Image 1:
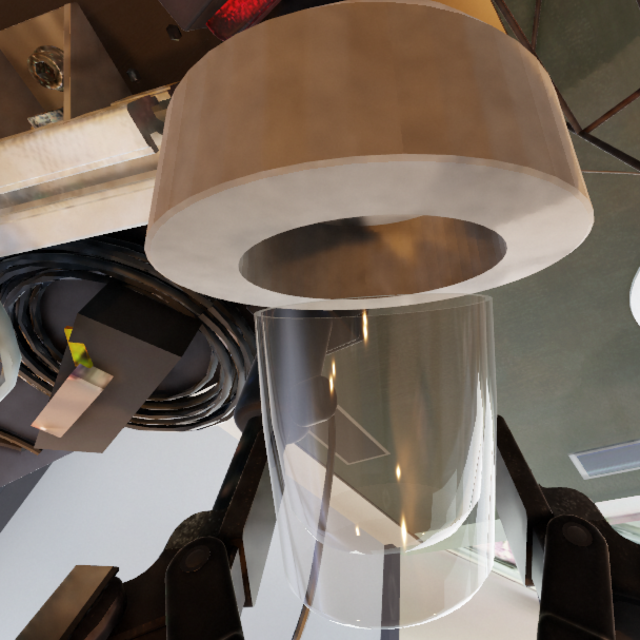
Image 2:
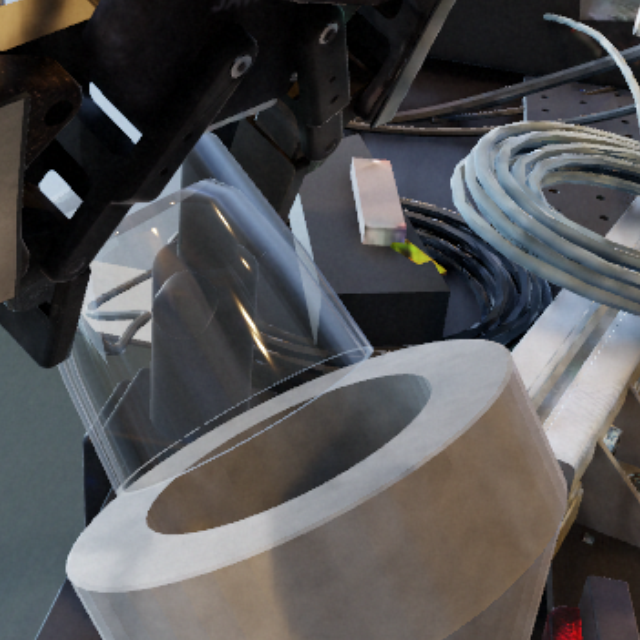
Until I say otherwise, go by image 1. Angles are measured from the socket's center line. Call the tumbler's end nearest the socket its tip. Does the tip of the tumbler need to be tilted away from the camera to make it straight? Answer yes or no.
yes
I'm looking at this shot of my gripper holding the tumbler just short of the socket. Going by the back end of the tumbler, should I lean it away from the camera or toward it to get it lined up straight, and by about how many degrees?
Toward the camera, 7°
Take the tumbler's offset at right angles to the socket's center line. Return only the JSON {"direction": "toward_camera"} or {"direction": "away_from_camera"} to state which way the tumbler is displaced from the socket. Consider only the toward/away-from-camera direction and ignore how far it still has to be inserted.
{"direction": "away_from_camera"}
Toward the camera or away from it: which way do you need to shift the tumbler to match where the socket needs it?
Toward
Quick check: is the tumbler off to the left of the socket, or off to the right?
It's off to the left.
